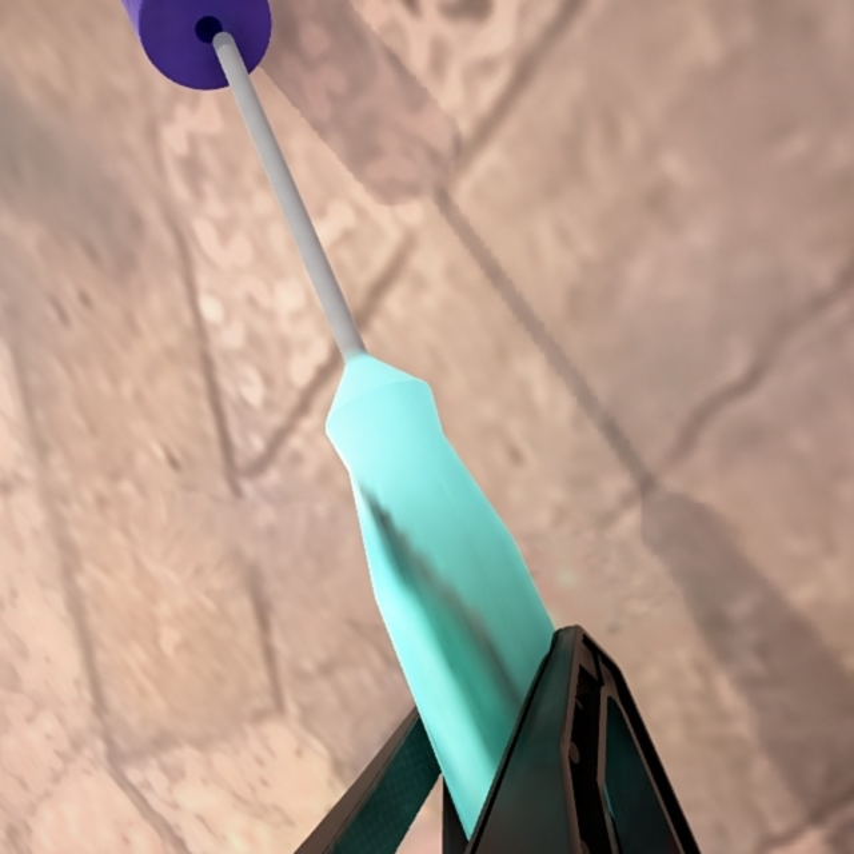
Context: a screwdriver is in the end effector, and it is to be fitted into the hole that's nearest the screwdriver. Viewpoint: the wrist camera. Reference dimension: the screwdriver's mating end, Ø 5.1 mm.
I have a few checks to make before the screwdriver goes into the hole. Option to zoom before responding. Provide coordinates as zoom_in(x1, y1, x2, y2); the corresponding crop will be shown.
zoom_in(150, 0, 290, 140)
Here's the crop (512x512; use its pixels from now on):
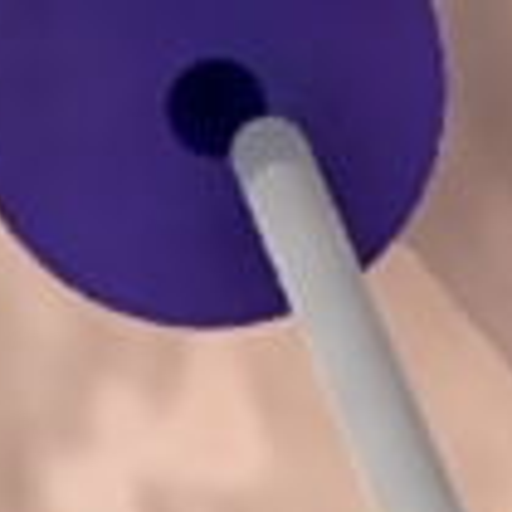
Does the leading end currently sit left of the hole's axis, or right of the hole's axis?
right
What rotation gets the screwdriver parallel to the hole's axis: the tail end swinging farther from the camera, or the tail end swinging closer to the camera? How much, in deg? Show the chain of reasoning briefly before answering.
If it were straight, the screwdriver would be seen about 35° from end-on
It's seen about 39° from end-on
Its tail end leans 39 - 35 = 4° farther from the camera, so its leading end points closer to the camera
So: 4° closer
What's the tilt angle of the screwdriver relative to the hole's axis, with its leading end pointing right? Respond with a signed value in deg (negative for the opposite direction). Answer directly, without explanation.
4
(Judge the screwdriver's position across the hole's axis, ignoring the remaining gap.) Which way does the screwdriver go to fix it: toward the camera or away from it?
Toward the camera, 2.1 mm.
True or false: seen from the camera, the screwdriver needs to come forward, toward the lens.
True
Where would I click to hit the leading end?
x=269, y=152
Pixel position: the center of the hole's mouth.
x=217, y=109
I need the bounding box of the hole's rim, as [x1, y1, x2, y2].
[165, 57, 267, 159]
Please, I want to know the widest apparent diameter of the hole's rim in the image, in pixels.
102
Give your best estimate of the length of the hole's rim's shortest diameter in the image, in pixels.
99
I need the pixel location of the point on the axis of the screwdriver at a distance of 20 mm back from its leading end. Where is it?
x=358, y=362
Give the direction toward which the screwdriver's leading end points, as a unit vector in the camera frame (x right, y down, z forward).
[-0.39, -0.87, 0.30]
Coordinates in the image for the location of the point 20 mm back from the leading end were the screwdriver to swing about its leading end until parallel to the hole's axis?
x=371, y=337
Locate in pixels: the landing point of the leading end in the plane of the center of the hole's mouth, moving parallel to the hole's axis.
x=253, y=124
